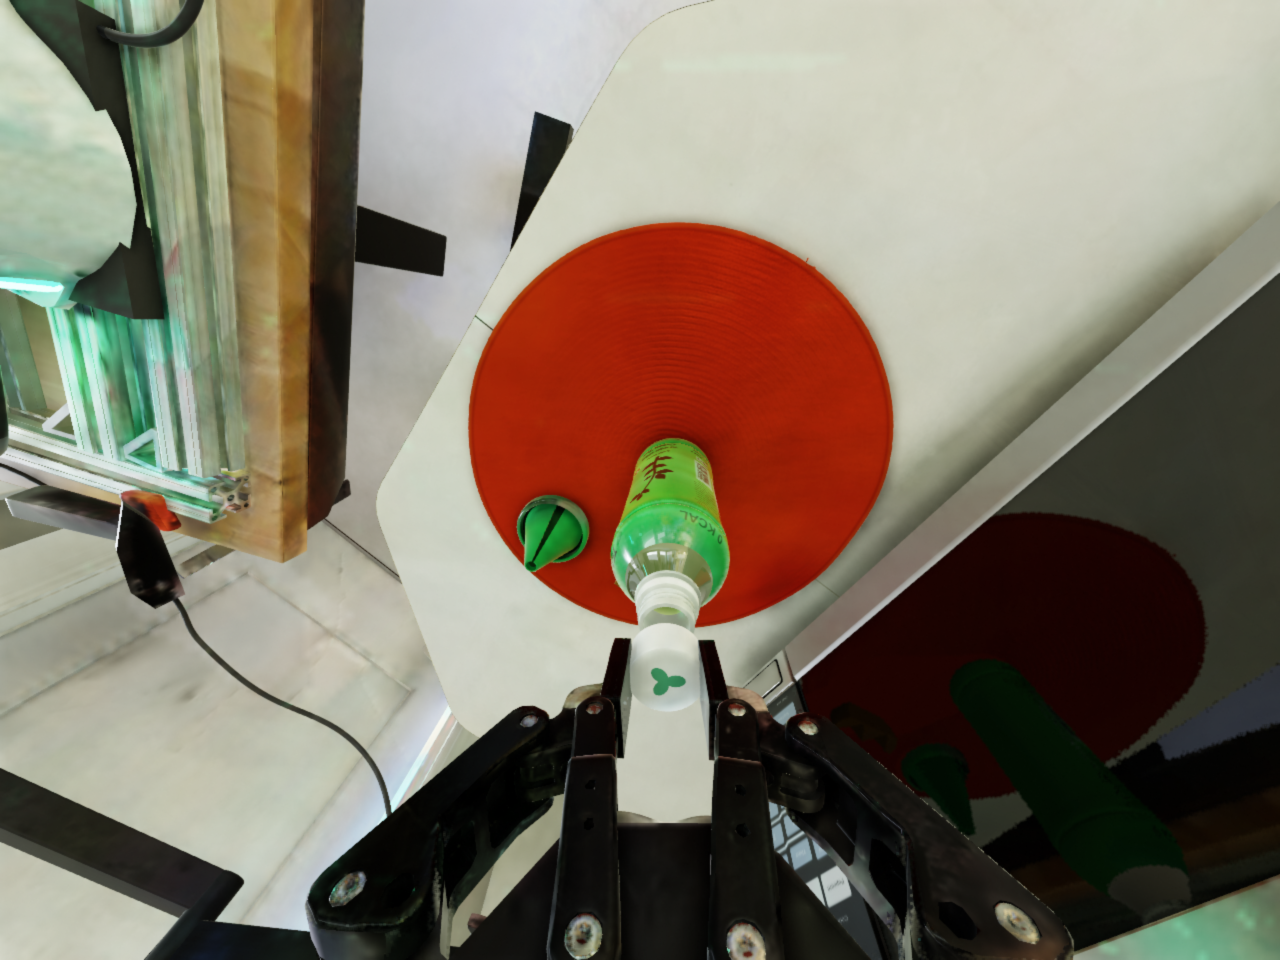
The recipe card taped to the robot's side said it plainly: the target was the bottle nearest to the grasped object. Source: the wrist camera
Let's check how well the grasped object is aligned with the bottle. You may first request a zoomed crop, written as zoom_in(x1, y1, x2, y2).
zoom_in(600, 570, 740, 710)
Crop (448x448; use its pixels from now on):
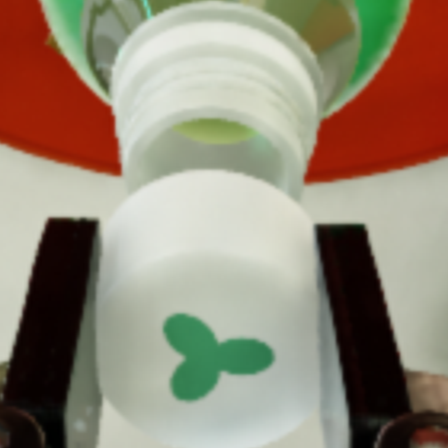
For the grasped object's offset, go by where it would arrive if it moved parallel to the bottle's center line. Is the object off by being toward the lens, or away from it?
Away from the lens, 3.6 mm.
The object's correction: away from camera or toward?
Toward the camera.
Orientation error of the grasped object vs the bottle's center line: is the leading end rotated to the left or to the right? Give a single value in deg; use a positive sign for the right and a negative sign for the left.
-1.7
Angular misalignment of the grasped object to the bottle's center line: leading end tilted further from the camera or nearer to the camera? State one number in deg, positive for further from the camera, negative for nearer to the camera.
5.8
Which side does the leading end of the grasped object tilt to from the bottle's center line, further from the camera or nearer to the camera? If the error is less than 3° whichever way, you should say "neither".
Further
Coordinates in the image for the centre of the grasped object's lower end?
[211, 265]
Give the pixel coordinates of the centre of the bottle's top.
[213, 180]
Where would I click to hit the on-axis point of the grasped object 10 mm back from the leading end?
[211, 319]
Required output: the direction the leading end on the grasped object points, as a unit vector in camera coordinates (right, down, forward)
[0.06, -0.27, 0.96]
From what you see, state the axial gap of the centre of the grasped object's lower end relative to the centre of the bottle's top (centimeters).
1.19
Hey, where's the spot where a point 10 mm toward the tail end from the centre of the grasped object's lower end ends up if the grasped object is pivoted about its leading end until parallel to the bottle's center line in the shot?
[208, 326]
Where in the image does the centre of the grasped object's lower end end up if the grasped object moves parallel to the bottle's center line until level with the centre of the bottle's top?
[213, 201]
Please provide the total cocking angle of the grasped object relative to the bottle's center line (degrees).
6.0
